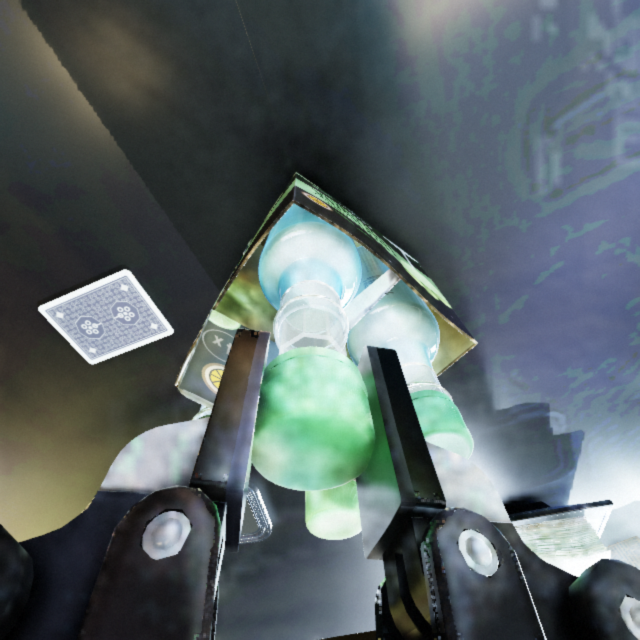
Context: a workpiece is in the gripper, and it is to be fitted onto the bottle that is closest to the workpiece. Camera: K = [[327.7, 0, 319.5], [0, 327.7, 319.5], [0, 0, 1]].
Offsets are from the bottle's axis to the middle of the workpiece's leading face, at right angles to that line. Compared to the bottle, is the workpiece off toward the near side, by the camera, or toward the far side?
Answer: Toward the near side, 4.3 mm.
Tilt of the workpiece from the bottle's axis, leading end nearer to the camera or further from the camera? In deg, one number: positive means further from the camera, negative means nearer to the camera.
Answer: 0
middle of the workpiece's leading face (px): (311, 388)
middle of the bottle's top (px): (311, 361)
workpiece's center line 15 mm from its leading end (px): (312, 439)
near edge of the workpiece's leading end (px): (310, 345)
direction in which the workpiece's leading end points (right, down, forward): [-0.03, -0.50, 0.86]
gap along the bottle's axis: 1.62 cm
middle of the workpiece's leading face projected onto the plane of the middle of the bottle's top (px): (310, 349)
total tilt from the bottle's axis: 0°
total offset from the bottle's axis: 0.43 cm
